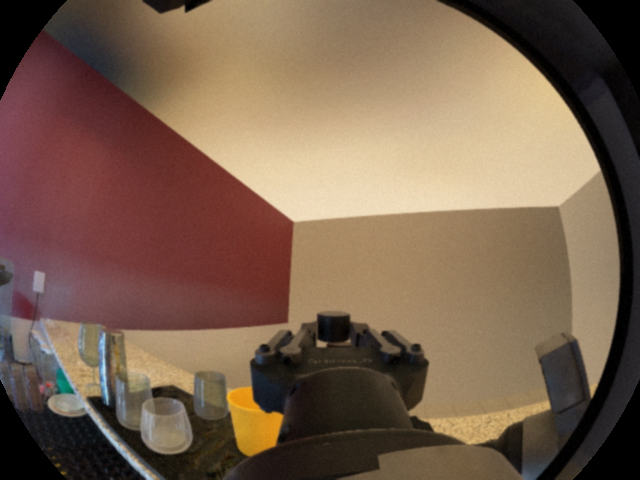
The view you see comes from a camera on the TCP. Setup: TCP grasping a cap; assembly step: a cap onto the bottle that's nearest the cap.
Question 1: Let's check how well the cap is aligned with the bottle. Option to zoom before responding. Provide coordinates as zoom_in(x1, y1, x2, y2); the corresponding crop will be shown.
zoom_in(280, 290, 380, 390)
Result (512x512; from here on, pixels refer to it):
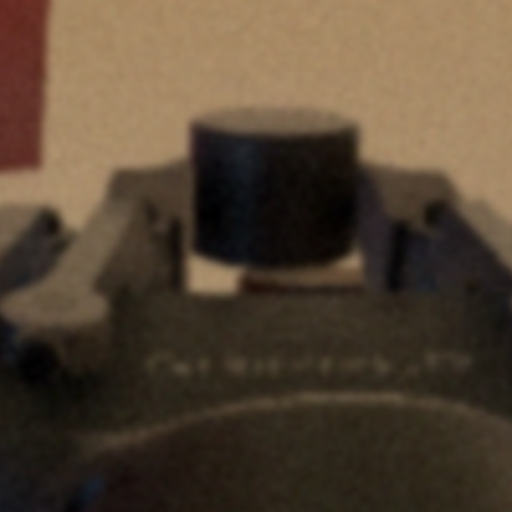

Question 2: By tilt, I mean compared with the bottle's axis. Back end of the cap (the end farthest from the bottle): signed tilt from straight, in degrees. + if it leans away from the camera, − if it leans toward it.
-8°

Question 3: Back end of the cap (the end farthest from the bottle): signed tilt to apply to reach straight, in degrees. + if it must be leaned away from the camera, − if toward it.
8°

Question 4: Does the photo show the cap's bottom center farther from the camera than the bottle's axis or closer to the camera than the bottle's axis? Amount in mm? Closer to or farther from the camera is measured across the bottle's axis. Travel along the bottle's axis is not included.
Hard to tell from this view: somewhere between 8.0 mm closer and 16.0 mm farther. I'd look again from closer, or from another side.
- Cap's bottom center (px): (272, 246)
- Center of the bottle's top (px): (312, 274)
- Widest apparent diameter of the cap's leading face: 169 px
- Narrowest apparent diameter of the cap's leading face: 46 px
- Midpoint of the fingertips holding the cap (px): (272, 166)
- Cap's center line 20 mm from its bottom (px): (275, 141)
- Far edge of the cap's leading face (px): (274, 224)
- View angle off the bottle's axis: 81 degrees
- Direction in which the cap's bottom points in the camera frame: [-0.02, 0.99, -0.13]
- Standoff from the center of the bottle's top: 6.0 mm
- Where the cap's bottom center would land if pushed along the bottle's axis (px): (271, 277)
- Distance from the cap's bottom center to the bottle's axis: 8.9 mm
